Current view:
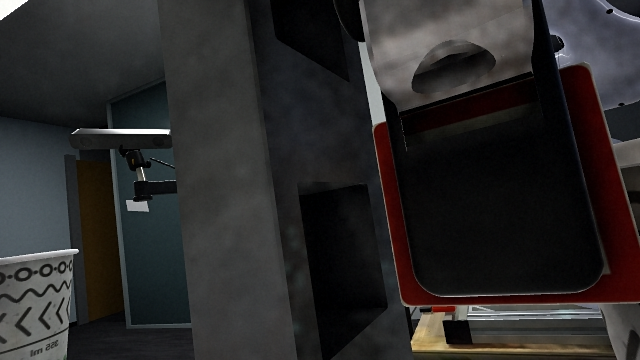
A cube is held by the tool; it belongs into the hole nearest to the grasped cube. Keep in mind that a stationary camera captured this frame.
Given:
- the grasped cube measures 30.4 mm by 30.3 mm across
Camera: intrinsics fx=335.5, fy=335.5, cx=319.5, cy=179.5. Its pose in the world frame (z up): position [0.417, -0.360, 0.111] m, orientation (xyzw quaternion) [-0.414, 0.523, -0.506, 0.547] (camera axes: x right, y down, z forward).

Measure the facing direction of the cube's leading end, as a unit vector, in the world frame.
[0.56, 0.83, -0.01]

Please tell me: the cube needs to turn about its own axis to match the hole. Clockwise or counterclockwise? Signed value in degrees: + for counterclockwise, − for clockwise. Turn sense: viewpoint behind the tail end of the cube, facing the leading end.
3

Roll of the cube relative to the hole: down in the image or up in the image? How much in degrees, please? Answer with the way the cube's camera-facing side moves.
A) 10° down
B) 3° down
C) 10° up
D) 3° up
D

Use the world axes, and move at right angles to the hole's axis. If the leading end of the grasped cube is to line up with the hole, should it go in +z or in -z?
-z

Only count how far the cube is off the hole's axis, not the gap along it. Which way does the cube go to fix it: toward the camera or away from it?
Toward the camera, 2 mm.

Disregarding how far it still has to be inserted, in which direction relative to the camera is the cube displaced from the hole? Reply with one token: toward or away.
away

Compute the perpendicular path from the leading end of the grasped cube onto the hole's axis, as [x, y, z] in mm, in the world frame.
[-2.2, 1.5, -7.3]

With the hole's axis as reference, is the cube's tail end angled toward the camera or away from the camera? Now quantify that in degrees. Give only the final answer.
Away, 1°

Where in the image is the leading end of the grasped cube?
[410, 211]

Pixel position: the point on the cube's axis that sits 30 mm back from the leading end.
[594, 182]

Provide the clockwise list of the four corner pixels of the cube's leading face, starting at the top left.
[369, 124], [416, 150], [439, 274], [400, 308]

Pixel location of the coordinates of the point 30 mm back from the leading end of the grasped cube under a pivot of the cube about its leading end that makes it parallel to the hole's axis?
[596, 184]

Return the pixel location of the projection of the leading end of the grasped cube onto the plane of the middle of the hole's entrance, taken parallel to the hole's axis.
[349, 219]
